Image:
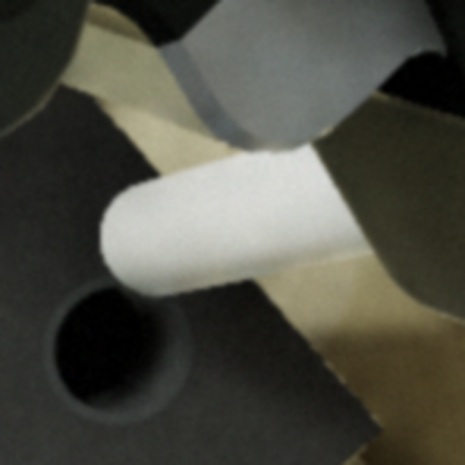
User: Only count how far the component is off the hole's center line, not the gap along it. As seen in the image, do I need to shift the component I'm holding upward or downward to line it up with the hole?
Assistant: downward
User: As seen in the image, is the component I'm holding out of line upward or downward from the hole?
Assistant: upward
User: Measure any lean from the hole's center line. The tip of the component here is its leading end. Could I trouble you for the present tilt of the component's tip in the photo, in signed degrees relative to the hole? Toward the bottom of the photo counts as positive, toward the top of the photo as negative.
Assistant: +8°
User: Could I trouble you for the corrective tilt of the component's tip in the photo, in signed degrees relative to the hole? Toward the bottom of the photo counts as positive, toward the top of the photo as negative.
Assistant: -8°
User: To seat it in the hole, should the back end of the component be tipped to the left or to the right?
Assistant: left
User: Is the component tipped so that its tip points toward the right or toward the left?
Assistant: Its tip points toward the left.
